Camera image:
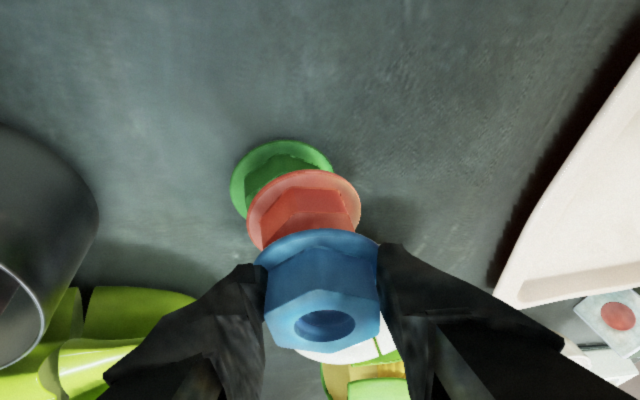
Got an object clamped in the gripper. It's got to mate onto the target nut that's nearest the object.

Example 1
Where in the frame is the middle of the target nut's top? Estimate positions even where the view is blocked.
(313, 248)

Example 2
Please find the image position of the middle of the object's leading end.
(321, 276)

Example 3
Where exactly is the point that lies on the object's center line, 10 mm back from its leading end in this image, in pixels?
(323, 313)

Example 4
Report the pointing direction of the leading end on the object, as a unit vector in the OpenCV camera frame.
[-0.05, -0.62, 0.78]

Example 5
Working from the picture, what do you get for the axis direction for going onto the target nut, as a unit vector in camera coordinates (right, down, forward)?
[-0.22, -0.58, 0.78]

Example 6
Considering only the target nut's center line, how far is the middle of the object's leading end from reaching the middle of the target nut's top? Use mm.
8.2 mm

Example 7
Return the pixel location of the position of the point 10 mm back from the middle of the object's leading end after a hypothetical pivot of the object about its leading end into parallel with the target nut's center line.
(331, 311)

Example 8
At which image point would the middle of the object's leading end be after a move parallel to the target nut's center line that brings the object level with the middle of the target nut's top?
(314, 252)

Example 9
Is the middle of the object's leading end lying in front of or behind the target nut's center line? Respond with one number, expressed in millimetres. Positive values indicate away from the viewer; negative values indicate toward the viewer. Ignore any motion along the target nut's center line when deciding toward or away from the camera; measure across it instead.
1.6

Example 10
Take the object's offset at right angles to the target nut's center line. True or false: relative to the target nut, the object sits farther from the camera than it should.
True

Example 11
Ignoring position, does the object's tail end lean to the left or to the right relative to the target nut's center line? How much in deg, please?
9.7° left

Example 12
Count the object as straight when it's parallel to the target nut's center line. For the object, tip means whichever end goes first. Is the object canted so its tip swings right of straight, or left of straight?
Right
